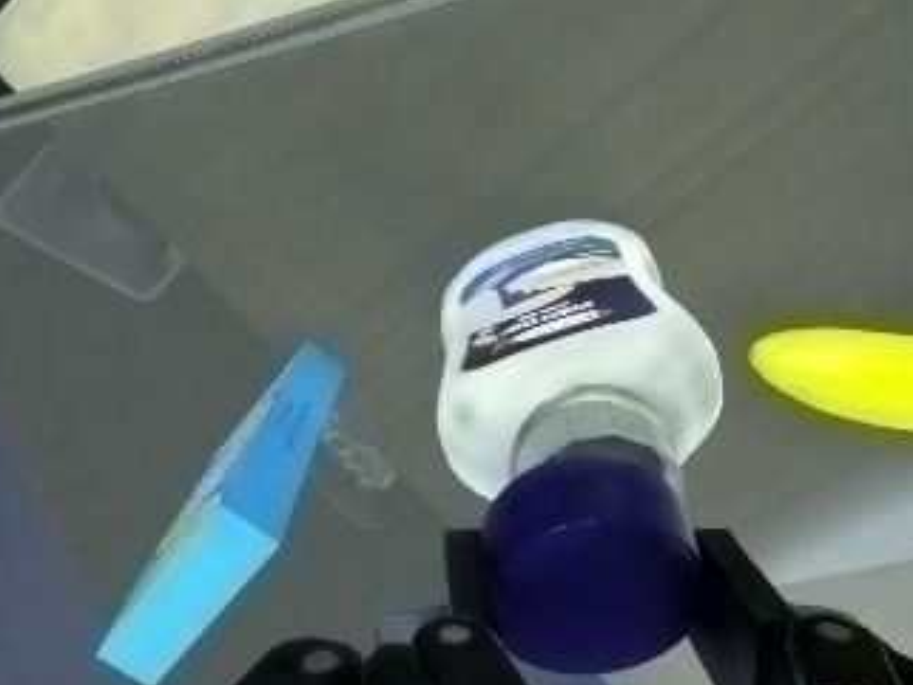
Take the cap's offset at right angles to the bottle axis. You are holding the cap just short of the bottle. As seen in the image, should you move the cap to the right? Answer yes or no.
Yes
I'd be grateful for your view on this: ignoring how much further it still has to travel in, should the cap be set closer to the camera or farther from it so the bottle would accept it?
farther
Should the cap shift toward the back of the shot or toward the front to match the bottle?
Toward the back
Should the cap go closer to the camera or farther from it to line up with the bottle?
Farther
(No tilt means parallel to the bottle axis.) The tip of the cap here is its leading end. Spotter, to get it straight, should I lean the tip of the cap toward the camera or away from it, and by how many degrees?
Away from the camera, 11°
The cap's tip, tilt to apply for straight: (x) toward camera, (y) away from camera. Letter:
y
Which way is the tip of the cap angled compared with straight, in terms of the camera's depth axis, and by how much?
Toward the camera, 11°
